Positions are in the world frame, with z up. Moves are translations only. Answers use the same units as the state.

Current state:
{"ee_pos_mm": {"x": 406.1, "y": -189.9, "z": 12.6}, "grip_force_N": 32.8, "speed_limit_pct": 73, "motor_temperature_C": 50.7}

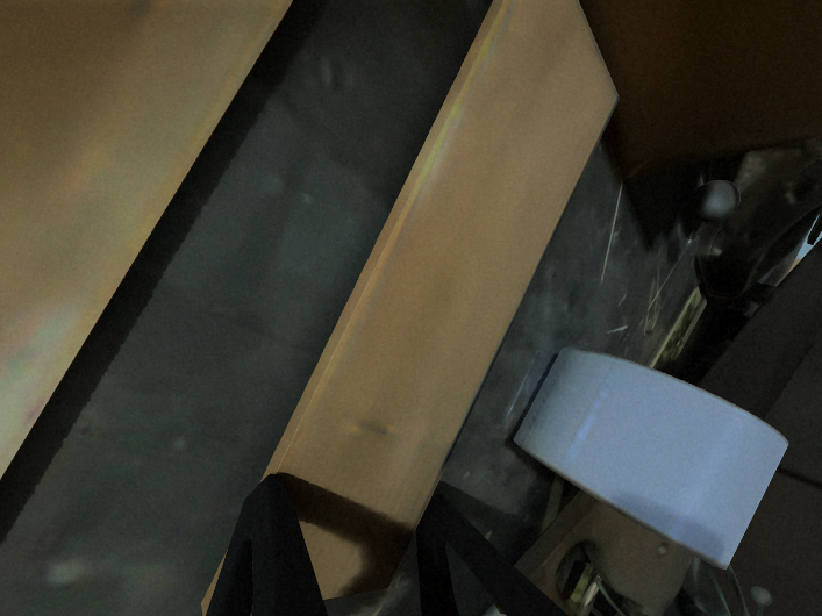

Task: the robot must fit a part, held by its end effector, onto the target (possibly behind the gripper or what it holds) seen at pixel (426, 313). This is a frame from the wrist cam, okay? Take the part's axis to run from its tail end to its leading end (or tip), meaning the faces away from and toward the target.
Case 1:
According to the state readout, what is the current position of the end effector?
{"x": 406.1, "y": -189.9, "z": 12.6}

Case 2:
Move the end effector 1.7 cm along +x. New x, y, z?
{"x": 423.1, "y": -189.9, "z": 12.6}

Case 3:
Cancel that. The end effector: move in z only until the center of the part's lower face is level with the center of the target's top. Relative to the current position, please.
{"x": 0.0, "y": 0.0, "z": -6.9}
